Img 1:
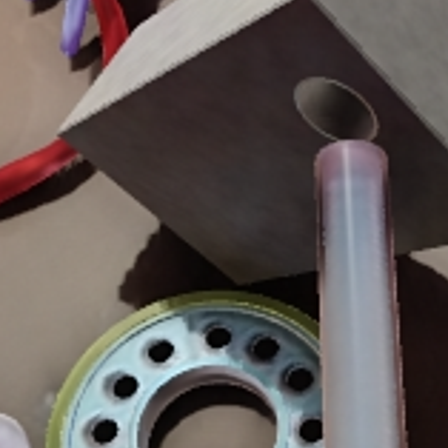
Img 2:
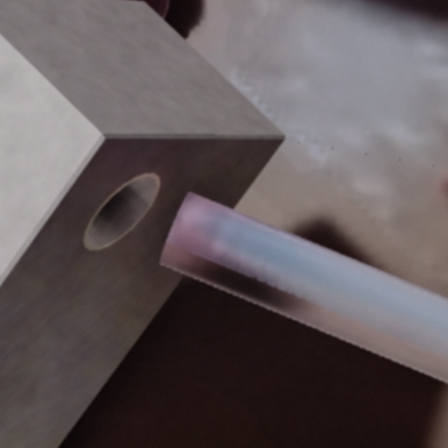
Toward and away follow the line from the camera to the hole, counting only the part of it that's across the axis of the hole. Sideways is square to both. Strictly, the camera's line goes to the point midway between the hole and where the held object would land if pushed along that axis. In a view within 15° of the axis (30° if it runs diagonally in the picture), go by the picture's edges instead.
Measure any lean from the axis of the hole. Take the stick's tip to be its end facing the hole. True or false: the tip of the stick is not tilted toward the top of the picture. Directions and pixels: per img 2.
True
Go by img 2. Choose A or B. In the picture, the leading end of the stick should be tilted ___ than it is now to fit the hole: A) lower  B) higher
B
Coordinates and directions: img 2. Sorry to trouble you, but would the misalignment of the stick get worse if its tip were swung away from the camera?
No
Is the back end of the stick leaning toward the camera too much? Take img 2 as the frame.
No
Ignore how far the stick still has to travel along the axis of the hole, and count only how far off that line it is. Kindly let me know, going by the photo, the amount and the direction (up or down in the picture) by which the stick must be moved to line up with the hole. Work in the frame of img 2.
Down, 3.2 mm
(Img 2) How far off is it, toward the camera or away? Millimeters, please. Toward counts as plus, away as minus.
-4.0 mm
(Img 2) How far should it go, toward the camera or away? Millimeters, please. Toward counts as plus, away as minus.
+4.0 mm
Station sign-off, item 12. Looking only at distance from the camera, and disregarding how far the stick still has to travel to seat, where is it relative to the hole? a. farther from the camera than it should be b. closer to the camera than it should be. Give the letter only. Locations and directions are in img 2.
a
